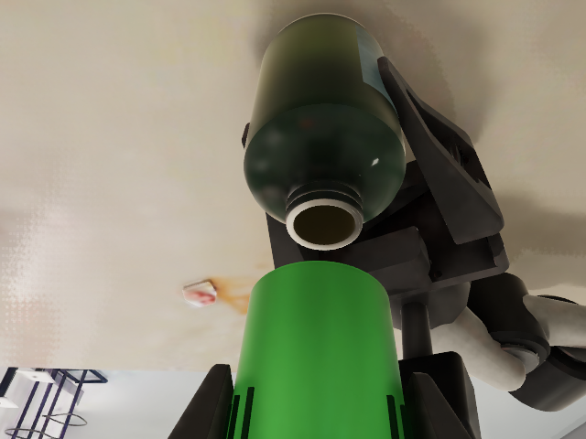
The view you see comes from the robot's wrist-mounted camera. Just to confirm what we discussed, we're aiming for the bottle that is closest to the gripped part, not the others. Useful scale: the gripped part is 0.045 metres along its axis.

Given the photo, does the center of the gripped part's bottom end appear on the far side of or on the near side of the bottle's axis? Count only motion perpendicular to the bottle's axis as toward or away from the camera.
Near side
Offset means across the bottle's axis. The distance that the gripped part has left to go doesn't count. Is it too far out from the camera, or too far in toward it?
Too far in toward the camera, 6.4 mm.
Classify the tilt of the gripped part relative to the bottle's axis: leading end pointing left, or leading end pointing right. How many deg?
0°
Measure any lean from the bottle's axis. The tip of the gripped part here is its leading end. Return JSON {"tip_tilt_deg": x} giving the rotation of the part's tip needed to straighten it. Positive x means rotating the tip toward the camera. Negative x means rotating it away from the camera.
{"tip_tilt_deg": 6}
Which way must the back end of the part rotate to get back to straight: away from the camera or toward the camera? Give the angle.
Away from the camera, 6°
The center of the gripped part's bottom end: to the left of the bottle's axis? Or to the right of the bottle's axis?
Left
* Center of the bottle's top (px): (324, 227)
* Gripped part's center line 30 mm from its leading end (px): (317, 425)
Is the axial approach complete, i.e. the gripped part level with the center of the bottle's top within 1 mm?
No
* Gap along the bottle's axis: 32.8 mm
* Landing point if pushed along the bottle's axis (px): (318, 214)
